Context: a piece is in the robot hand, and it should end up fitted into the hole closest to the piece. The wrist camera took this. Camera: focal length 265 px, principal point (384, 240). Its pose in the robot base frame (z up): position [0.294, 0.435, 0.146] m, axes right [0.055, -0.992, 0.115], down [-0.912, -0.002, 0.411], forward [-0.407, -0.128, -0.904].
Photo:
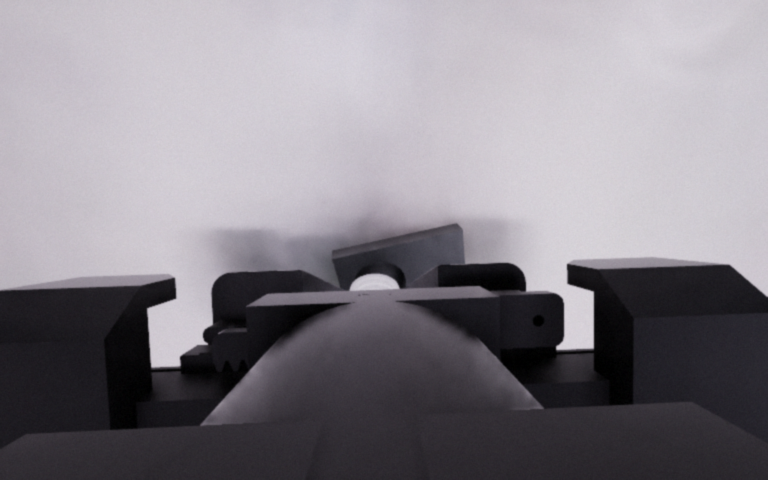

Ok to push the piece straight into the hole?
Not yet. Swing the piece's tail end 6 degrees right and 14 degrees towards the camera, pivoting on its leading end. Shift the piece 3.5 mm right. Then push it straight in.
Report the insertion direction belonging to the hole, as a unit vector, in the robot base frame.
[0.00, 0.00, -1.00]
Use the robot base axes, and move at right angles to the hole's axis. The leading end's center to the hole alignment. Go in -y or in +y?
-y
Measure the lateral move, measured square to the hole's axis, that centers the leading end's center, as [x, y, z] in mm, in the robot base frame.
[0.3, -3.5, 0.0]
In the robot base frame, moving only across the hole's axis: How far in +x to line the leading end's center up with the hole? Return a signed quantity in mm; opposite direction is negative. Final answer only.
0.3
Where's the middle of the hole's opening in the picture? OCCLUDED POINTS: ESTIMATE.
(379, 285)
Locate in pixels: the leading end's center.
(374, 290)
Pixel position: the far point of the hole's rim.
(383, 306)
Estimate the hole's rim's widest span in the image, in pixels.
53
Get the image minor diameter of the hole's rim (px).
44
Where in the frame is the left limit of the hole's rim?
(353, 289)
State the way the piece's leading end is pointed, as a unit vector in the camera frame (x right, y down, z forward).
[-0.04, -0.63, 0.77]
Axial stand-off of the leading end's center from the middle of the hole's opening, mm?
4.7 mm
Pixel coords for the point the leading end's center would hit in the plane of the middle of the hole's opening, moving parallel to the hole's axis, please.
(374, 285)
